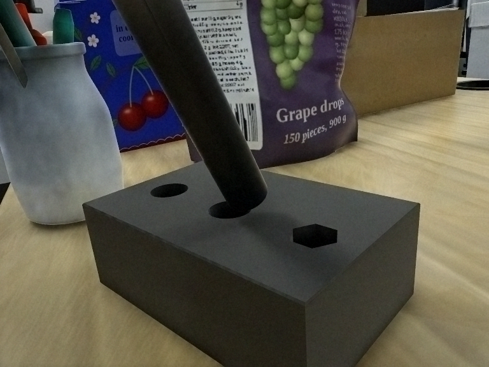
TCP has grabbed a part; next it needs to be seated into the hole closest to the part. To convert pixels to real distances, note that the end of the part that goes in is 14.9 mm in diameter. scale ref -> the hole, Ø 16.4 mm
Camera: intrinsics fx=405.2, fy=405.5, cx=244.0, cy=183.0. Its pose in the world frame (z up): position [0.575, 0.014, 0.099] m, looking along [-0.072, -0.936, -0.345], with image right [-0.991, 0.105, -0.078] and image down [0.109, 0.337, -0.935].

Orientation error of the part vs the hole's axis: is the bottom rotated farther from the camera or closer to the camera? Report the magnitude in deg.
20° farther
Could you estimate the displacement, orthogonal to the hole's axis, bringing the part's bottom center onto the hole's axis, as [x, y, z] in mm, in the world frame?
[6.4, -7.6, 0.0]
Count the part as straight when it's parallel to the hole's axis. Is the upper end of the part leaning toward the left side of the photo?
Yes
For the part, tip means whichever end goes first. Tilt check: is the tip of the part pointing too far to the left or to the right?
right
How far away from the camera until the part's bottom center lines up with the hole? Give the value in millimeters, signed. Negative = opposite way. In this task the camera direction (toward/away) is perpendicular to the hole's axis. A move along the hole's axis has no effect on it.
7.2
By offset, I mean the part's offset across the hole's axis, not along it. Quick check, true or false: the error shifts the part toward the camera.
True
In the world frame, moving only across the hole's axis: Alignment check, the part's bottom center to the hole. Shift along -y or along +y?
-y
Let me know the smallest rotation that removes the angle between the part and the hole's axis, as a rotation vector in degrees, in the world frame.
[19, -19, 0]
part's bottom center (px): (248, 196)
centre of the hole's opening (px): (230, 209)
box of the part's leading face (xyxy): [228, 180, 268, 212]
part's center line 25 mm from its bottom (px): (220, 141)
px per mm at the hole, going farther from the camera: 1.1
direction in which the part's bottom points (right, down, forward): [0.35, 0.69, 0.63]
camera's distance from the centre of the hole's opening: 15.1 cm
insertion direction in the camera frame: [0.08, 0.94, 0.35]
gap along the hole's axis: 7.4 mm
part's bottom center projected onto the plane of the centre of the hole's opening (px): (249, 215)
